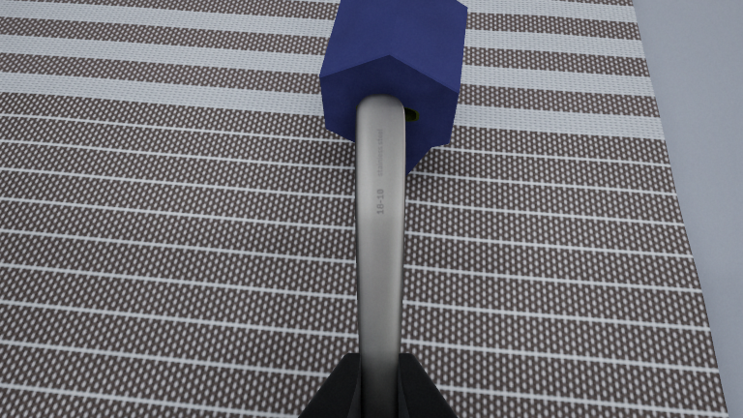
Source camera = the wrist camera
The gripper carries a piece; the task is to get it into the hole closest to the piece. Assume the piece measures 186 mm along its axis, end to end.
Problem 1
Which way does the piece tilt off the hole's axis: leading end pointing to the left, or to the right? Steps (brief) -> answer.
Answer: Leading end at [380, 94]
50 mm back along its center line: [379, 268]
If it were straight, that would be at [348, 257]
The difference has a component of 33.5 px to the right
At about 4.35 px/mm, that's 33.5 / 4.35 = 7.7 mm
Its back end leans asin(7.7 / 50) = 9° that way, so its leading end points to the left
Answer: Left

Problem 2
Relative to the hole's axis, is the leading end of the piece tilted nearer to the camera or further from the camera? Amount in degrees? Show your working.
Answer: If it were straight, the piece would be seen about 47° from end-on
It's seen about 52° from end-on
Its back end leans 52 - 47 = 5° further from the camera, so its leading end points nearer to the camera
Answer: Nearer, 5°

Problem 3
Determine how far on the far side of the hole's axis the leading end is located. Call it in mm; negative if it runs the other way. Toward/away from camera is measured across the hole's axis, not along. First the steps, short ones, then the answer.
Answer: Leading end at [380, 94], hole at [387, 112]
Gap along the axis ≈ 0.2 mm
Pushed straight in, it lands at [380, 94]
Its miss has a component of 16.7 px nearer to the camera
Scale that way ≈ 2.44 px/mm
Offset = 16.7 / 2.44 = 6.8 mm
Answer: -6.8

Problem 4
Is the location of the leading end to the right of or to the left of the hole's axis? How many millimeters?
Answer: Left, 2.8 mm
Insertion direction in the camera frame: [0.16, -0.85, 0.51]
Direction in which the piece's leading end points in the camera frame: [0.01, -0.90, 0.43]
